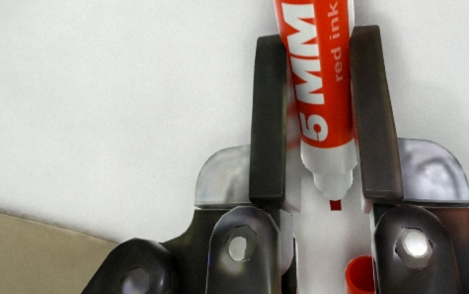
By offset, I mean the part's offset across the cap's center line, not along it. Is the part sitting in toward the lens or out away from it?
out

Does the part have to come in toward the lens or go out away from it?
in

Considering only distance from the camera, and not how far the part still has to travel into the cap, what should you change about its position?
Move it closer to the camera

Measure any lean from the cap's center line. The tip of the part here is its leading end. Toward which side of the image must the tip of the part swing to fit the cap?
Right

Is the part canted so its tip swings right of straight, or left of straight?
Left

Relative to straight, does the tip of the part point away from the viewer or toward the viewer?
away

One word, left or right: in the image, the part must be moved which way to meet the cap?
right
